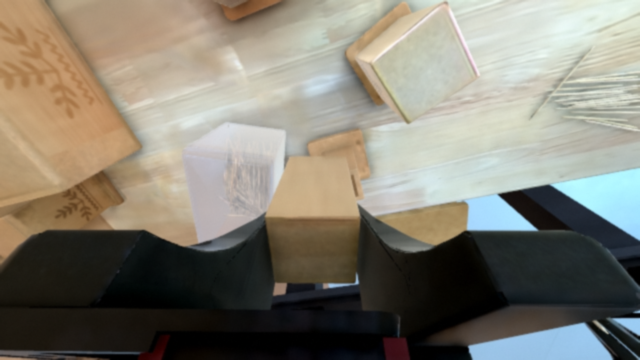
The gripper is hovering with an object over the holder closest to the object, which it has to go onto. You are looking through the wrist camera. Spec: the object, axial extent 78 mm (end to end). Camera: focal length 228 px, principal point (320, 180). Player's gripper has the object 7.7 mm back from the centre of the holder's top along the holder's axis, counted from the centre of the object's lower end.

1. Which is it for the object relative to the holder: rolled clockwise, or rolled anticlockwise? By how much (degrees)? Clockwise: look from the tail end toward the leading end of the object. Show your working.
Across its leading end, its midline runs from (291, 182) to (345, 181)
Matched to the holder, that would run from (292, 188) to (344, 175)
So it's rolled about 15° clockwise
Final answer: 15° clockwise
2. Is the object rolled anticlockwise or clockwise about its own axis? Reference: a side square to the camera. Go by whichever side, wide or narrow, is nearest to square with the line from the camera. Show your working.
Across its leading end, its midline runs from (291, 182) to (345, 181)
Square to the camera, that would run from (291, 180) to (345, 183)
So it's rolled about 4° anticlockwise
Final answer: anticlockwise
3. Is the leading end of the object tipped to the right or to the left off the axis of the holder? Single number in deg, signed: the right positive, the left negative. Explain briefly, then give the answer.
Leading end at (318, 181)
50 mm back along its center line: (316, 219)
If it were straight, that would be at (315, 225)
The difference has a component of 1.1 px to the right
At about 1.69 px/mm, that's 1.1 / 1.69 = 0.7 mm
Its tail end leans asin(0.7 / 50) = 1° that way, so its leading end points to the left
Final answer: -1
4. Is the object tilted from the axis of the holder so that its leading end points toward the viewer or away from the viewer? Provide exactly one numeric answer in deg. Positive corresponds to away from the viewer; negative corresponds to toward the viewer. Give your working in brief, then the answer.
If it were straight, the object would be seen about 31° from end-on
It's seen about 26° from end-on
Its tail end leans 31 - 26 = 5° toward the viewer, so its leading end points away from the viewer
Final answer: 5
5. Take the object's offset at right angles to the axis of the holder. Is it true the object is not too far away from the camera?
Yes
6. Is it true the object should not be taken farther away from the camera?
No
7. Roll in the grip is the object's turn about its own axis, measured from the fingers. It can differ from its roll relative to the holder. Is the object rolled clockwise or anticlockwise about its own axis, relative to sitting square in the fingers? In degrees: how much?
1° anticlockwise
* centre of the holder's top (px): (342, 188)
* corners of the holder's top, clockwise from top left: (319, 177), (357, 168), (365, 199), (329, 207)
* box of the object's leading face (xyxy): [289, 155, 346, 205]
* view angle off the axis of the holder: 33°
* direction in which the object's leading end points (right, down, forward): [0.02, -0.43, 0.90]
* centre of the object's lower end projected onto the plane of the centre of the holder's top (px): (318, 176)
